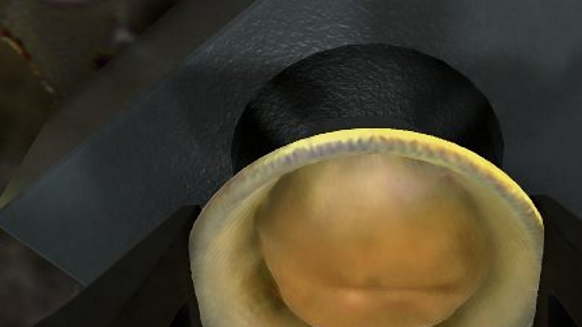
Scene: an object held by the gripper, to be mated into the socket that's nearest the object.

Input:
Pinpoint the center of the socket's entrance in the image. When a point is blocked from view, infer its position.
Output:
(367, 162)
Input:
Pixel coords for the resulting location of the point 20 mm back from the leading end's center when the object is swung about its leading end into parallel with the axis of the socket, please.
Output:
(367, 280)
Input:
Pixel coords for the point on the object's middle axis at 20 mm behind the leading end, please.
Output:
(366, 278)
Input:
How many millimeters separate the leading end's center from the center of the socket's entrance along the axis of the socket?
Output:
2.3 mm
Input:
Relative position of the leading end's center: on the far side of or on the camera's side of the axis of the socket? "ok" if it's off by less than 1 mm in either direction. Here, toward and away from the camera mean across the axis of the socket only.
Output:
Far side
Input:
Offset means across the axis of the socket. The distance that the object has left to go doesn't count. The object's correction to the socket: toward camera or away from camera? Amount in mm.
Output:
Toward camera, 4.6 mm.
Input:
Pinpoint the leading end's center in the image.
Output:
(363, 191)
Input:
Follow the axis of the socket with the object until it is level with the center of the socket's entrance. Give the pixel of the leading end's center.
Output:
(363, 183)
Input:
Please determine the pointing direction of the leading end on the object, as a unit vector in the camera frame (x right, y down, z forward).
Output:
[0.01, -0.50, 0.87]
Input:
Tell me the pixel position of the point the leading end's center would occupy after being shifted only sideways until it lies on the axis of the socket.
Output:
(367, 170)
